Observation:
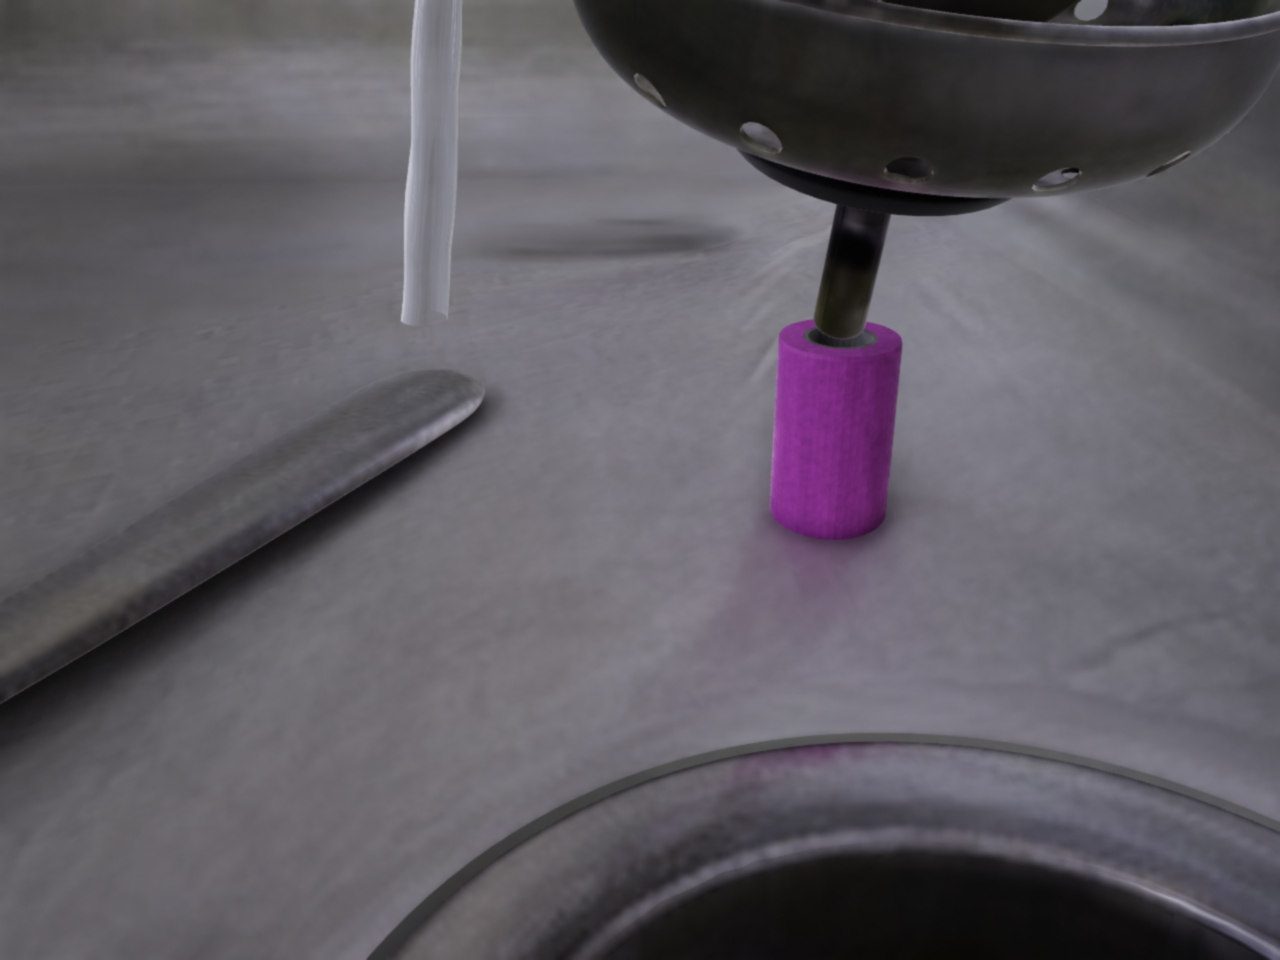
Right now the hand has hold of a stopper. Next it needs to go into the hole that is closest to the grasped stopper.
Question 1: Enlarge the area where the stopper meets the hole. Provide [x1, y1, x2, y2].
[560, 50, 930, 420]
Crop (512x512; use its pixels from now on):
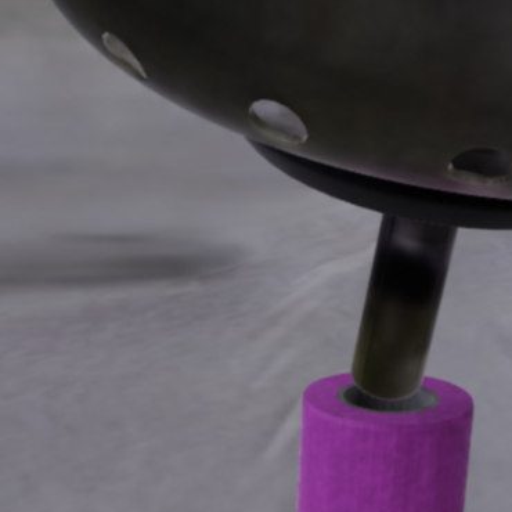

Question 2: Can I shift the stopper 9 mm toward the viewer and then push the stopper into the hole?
No. That move goes the wrong way. Tilt the stopper's top 7.1° to the left and 12.1° away from the viewer, pivoting on its lower end. Move the stopper 9 mm away from the viewer. Then push it straight in.

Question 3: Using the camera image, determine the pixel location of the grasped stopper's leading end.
(384, 386)

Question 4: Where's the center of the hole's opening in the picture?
(387, 396)

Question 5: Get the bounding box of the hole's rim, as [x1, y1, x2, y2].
[343, 383, 432, 411]

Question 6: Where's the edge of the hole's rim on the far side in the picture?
(388, 383)

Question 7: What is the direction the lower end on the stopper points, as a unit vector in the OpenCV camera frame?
[-0.09, 0.78, 0.62]

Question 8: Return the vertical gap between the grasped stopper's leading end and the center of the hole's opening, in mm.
4 mm

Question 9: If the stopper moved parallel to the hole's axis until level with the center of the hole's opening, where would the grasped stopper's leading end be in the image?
(381, 427)

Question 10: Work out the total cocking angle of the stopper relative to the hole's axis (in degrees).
14.0°
